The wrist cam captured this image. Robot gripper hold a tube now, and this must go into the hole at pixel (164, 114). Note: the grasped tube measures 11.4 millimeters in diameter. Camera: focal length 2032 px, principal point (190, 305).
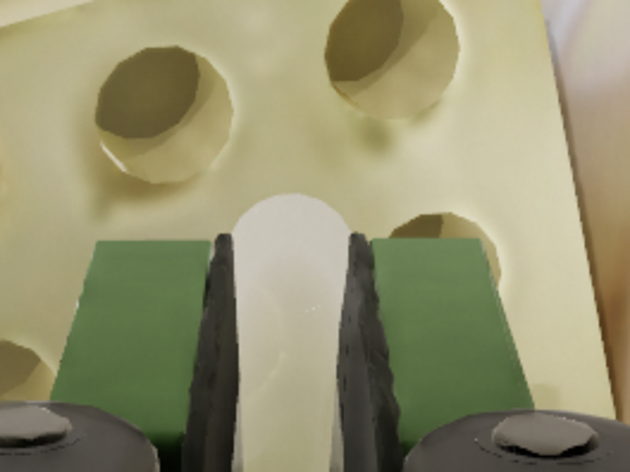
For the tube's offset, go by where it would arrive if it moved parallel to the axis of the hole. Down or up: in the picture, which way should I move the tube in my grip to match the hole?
up
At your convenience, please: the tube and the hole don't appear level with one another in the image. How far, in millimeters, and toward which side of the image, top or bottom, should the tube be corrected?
Toward the top, 12.2 mm
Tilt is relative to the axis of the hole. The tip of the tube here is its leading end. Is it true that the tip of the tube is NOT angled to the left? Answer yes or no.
yes
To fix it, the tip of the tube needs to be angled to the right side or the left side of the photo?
It needs to be angled to the left side.
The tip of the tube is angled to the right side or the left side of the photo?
It is angled to the right side.
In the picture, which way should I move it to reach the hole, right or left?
left
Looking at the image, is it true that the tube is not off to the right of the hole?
No
